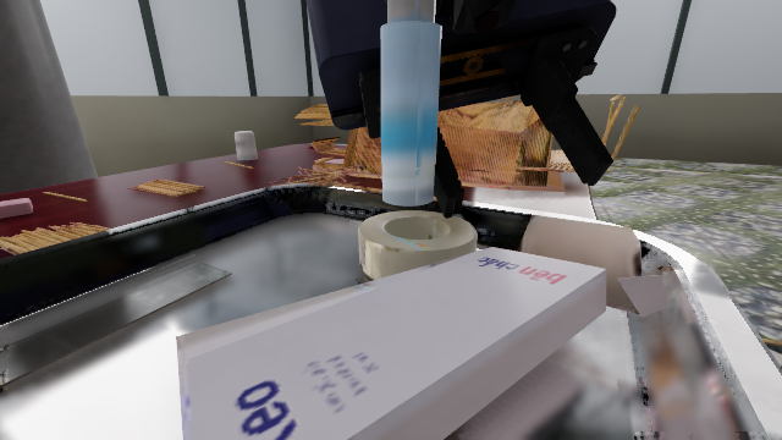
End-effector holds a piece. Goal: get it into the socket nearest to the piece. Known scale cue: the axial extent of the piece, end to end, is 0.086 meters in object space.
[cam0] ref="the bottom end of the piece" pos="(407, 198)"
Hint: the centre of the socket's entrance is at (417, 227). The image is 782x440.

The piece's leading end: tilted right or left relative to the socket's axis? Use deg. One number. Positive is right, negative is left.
0
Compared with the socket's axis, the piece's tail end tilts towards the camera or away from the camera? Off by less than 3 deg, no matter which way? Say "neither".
neither
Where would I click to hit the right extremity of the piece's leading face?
(433, 199)
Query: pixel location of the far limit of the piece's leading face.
(408, 192)
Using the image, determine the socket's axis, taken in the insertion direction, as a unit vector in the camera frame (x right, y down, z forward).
[0.00, 0.94, 0.34]
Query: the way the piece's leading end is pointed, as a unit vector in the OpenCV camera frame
[0.00, 0.94, 0.33]
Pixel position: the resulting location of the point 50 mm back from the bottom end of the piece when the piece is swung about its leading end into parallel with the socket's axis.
(409, 67)
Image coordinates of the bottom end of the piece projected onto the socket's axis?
(417, 200)
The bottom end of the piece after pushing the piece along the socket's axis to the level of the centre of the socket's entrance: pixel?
(407, 224)
